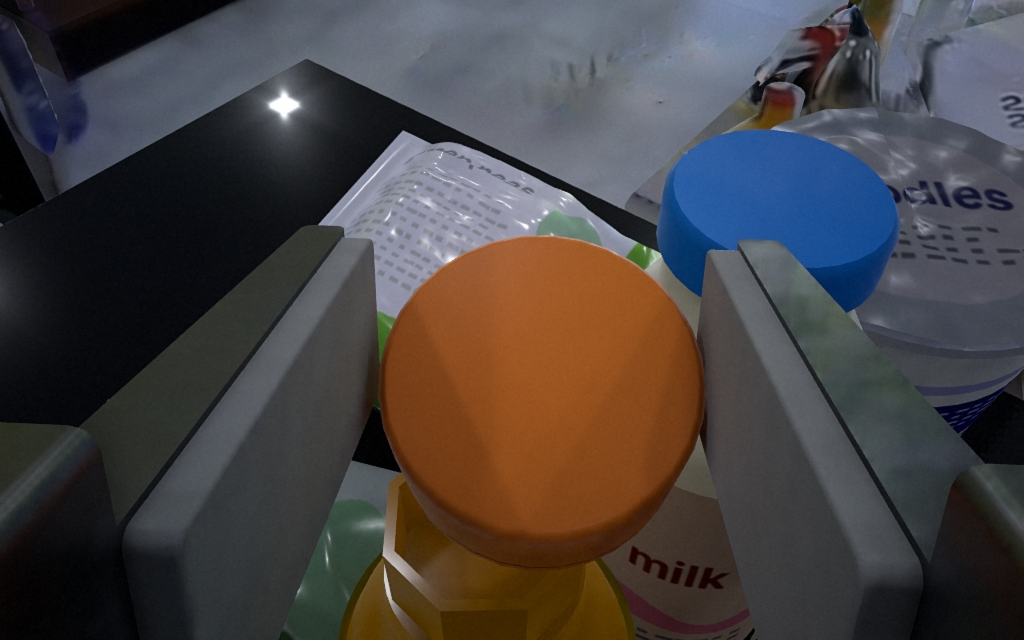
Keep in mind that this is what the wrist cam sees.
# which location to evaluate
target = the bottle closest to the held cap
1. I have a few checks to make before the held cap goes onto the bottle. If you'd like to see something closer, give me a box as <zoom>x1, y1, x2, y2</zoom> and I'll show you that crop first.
<zoom>280, 60, 860, 640</zoom>
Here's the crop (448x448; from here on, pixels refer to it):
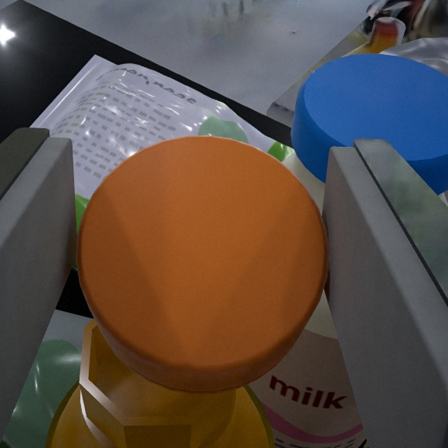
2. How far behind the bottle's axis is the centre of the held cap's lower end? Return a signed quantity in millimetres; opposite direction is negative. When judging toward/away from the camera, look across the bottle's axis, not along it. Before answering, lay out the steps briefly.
Bottom at (200,283), bottle at (157,352)
Gap along the axis ≈ 16.9 mm
Pushed straight on, it lands at (196,342)
Its miss has a component of 10.7 px away from the viewer
Scale that way ≈ 5.29 px/mm
Offset = 10.7 / 5.29 = 2.0 mm
Answer: 2.0
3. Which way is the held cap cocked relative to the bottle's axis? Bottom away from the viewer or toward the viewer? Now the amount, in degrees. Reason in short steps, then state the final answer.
If it were straight, the held cap would be seen about 36° from end-on
It's seen about 17° from end-on
Its tail end leans 36 - 17 = 19° toward the viewer, so its bottom points away from the viewer
Answer: away, 19°
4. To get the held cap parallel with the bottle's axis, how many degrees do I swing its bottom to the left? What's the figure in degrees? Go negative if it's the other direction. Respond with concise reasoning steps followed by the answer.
Bottom at (200,283)
10 mm back along its center line: (201,262)
If it were straight, that would be at (202,240)
The difference has a component of 1.5 px to the left
At about 7.29 px/mm, that's 1.5 / 7.29 = 0.2 mm
Its tail end leans asin(0.2 / 10) = 1° that way, so its bottom points to the right
Answer: 1
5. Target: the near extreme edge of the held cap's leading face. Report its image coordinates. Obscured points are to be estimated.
(201,395)
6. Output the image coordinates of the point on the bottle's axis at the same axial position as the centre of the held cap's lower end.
(155,293)
